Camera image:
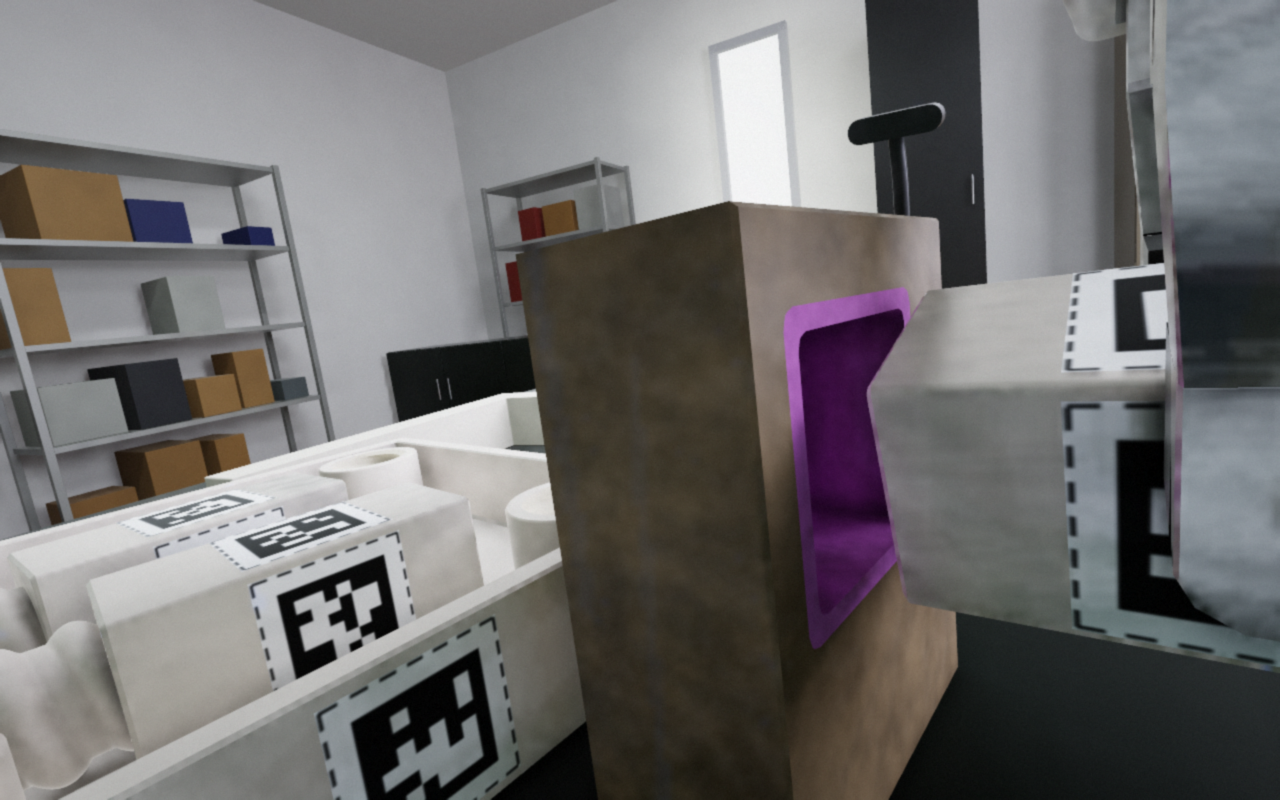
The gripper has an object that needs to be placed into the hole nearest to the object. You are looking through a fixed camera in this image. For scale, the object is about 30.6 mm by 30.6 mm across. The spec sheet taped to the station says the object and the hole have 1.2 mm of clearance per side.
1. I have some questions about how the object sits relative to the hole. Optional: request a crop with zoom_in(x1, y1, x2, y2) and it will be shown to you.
zoom_in(690, 270, 1220, 800)
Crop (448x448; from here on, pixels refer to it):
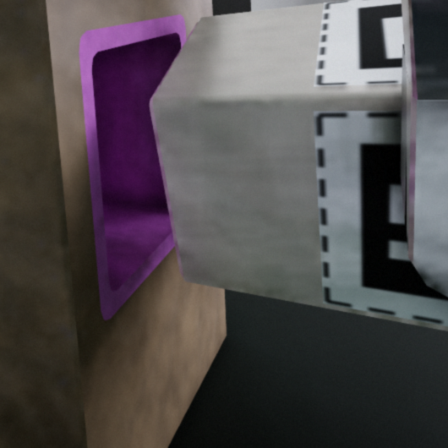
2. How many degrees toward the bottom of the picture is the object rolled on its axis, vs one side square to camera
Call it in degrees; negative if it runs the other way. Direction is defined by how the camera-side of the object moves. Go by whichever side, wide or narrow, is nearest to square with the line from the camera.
31.5
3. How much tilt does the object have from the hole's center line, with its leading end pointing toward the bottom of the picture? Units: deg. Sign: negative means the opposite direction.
1.7
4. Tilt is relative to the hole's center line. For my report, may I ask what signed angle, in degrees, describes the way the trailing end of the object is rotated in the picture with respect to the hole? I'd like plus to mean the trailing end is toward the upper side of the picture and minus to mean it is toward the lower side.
+1.7°
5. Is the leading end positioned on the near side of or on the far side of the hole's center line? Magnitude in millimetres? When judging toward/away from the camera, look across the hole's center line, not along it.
Far side, 4.7 mm
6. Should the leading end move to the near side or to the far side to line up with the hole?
Near side
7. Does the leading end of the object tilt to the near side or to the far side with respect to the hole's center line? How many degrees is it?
Near side, 3.6 degrees
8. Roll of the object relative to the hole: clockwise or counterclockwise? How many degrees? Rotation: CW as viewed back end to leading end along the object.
Counterclockwise, 16.9 degrees
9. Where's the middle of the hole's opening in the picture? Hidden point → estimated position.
x=149, y=148
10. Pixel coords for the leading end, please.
x=189, y=141
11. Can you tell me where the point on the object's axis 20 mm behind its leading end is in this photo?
x=353, y=145
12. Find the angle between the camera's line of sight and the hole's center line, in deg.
68.8 degrees
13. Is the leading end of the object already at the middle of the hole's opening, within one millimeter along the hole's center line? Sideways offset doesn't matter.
No
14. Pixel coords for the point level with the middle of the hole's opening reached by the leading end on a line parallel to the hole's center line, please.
x=161, y=139
